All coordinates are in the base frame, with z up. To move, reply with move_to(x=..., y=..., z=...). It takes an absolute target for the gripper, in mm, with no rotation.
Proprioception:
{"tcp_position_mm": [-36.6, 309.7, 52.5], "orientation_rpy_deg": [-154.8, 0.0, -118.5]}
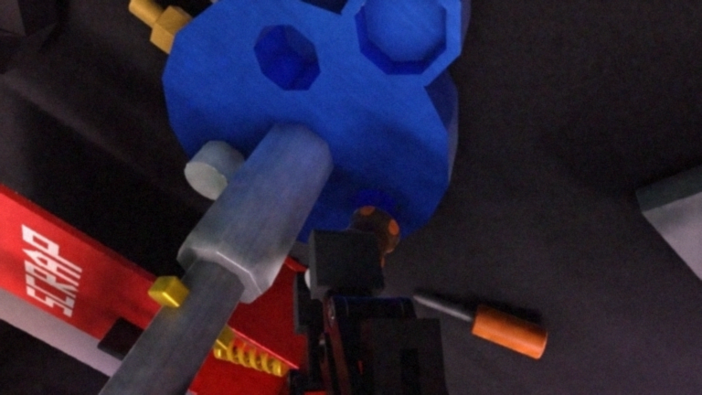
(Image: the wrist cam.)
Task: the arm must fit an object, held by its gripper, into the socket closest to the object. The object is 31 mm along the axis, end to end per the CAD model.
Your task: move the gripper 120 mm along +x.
move_to(x=83.4, y=309.7, z=52.5)
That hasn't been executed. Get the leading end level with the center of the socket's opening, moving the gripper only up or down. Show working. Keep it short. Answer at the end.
Now at [-36.6, 309.7, 52.5]
Move by [0.0, 0.0, -6.3]
x: -36.6 + 0.0 = -36.6
y: 309.7 + 0.0 = 309.7
z: 52.5 - 6.3 = 46.2
=> move_to(x=-36.6, y=309.7, z=46.2)
